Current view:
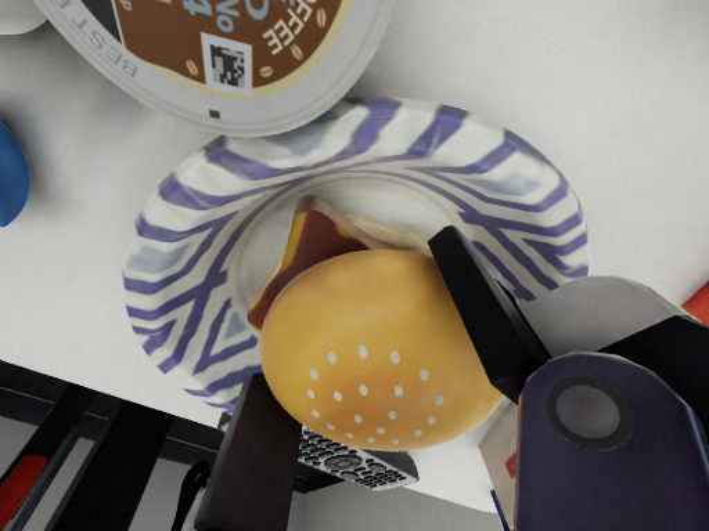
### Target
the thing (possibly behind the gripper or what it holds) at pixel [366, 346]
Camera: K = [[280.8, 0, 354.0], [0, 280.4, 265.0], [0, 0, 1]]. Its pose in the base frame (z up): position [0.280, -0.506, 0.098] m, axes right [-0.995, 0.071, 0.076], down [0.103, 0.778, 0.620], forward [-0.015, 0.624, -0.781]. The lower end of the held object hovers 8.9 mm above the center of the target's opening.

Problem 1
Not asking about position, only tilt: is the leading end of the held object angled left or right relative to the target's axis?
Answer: Right
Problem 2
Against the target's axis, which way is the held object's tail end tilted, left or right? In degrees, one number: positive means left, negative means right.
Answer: 7
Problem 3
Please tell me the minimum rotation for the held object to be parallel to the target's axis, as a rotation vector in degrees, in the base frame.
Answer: [-10, -8, 0]
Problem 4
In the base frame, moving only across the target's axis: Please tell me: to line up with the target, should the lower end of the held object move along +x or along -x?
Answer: +x
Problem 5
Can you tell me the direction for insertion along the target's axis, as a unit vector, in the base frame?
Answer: [0.00, 0.00, -1.00]
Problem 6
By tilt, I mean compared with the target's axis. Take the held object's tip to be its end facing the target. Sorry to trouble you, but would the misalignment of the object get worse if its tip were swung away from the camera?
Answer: Yes
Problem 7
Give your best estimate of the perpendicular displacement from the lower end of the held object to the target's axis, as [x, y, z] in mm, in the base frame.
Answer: [4.4, 9.1, 0.0]
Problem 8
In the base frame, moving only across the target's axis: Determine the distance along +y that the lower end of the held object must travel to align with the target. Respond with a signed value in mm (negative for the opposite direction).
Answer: 9
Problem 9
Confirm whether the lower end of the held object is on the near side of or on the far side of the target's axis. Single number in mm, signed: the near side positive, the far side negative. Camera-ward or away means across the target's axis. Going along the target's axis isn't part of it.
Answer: 9
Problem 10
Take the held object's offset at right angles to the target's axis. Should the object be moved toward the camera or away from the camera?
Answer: away from the camera
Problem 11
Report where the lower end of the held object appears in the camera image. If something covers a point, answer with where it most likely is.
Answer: x=382, y=351
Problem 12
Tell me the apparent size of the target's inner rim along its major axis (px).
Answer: 413 px
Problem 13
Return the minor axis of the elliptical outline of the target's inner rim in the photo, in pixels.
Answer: 271 px
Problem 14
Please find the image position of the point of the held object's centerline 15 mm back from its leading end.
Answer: x=382, y=394
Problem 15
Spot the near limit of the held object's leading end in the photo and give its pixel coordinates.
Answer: x=371, y=246
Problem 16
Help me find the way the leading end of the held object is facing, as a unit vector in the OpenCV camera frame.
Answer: [0.07, -0.48, 0.88]
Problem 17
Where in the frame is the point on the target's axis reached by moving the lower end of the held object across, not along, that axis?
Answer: x=368, y=369
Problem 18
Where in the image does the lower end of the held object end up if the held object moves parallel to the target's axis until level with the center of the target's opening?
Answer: x=378, y=328
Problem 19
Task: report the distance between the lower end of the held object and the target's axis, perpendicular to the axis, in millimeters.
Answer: 10 mm
